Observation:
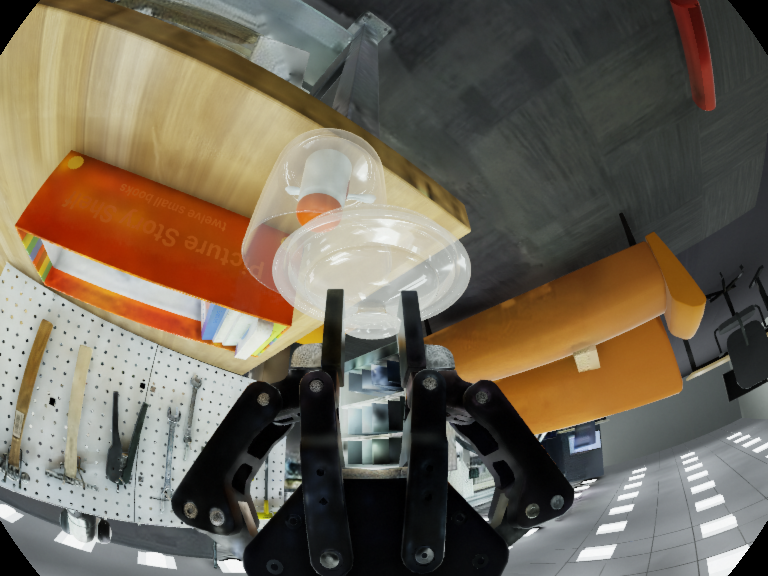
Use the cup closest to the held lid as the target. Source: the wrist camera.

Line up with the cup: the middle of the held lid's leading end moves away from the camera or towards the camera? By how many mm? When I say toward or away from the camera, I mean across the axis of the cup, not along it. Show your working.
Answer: Leading end at x=371, y=267, cup at x=315, y=265
Gap along the axis ≈ 16.8 mm
Pushed straight in, it lands at x=371, y=240
Its miss has a component of 28.4 px towards the camera
Scale that way ≈ 1.11 px/mm
Offset = 28.4 / 1.11 = 25.6 mm
Final answer: 25.6 mm away

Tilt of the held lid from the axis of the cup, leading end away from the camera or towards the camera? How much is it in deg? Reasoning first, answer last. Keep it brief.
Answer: Leading end at x=371, y=267
30 mm back along its center line: x=371, y=321
If it were straight, that would be at x=371, y=322
The difference has a component of 0.7 px towards the camera
At about 1.01 px/mm, that's 0.7 / 1.01 = 0.7 mm
Its rear end leans asin(0.7 / 30) = 1° that way, so its leading end points away from the camera
Final answer: 1 degree away
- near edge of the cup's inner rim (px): x=313, y=212
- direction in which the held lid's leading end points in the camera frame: [-0.02, -0.84, 0.55]
